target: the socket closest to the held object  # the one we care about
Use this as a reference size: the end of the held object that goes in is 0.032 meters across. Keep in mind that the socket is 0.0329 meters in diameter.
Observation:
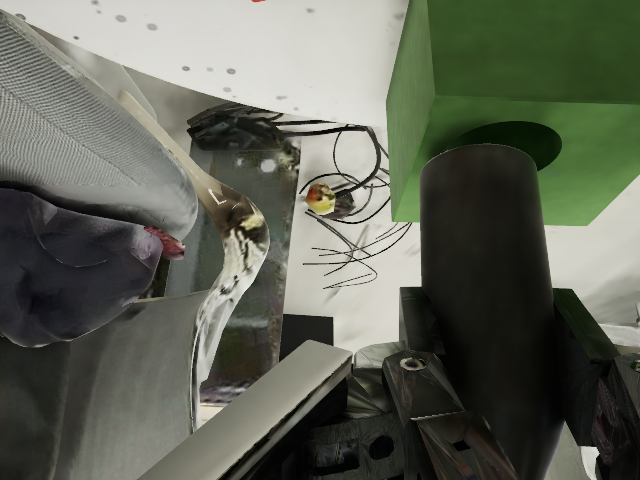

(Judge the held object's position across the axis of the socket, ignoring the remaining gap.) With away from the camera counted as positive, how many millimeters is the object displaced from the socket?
-3.2 mm
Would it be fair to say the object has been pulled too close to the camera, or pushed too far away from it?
pulled
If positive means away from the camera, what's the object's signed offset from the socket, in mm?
-3.2 mm
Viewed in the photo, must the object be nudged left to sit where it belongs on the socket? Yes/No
No
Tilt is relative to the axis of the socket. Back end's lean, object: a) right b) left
b
